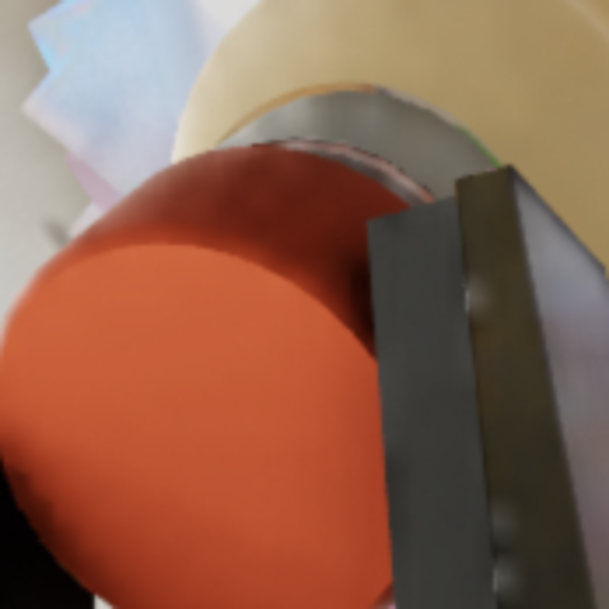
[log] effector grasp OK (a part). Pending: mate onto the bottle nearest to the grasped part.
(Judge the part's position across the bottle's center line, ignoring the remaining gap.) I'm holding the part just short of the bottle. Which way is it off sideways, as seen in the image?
Left.
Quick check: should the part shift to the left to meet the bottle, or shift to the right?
It should shift to the right.
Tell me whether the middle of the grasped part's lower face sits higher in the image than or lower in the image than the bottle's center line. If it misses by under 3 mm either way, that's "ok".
ok
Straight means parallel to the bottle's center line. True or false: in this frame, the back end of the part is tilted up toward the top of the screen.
False
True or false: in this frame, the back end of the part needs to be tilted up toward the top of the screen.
True
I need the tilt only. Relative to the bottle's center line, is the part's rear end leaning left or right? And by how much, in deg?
left, 3°
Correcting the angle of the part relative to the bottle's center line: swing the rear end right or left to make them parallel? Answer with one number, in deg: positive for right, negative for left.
3
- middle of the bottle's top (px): [309, 314]
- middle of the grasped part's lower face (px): [278, 353]
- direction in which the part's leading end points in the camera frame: [0.36, -0.37, 0.86]
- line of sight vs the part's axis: 32°
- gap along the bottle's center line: 6.4 mm
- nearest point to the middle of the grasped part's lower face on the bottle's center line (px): [291, 335]
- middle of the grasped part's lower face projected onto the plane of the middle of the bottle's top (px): [297, 331]
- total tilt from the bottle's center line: 6°
